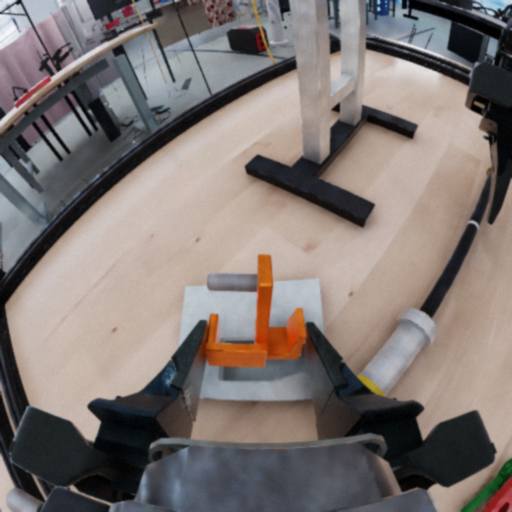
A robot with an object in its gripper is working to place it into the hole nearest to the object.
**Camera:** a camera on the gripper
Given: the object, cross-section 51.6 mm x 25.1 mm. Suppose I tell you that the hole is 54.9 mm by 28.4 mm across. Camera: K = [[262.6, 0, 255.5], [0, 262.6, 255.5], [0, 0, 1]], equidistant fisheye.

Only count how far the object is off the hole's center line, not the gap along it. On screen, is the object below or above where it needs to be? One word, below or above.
above
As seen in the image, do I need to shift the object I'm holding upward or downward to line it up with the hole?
downward
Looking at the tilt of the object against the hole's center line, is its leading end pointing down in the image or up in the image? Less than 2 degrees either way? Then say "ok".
Down
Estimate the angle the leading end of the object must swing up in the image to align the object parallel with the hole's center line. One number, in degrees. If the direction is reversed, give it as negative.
+22
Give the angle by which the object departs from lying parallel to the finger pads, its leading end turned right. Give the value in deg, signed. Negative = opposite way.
0
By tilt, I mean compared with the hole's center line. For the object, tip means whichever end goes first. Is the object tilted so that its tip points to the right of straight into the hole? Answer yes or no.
no
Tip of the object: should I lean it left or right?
Right.
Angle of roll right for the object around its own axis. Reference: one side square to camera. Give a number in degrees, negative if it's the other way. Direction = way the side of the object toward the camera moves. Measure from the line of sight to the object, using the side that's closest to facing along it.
+2
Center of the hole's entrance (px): (261, 358)
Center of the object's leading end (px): (254, 348)
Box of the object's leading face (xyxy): [208, 330, 299, 367]
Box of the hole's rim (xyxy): [218, 334, 307, 381]
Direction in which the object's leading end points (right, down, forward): [-0.03, 0.78, 0.63]
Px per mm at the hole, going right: 1.6
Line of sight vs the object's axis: 31 degrees
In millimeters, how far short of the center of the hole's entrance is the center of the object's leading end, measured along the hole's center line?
Unclear from nearly end-on: probably 8 to 25 mm. A side view would help.
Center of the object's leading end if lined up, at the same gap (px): (259, 356)
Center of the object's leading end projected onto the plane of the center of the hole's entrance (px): (257, 351)
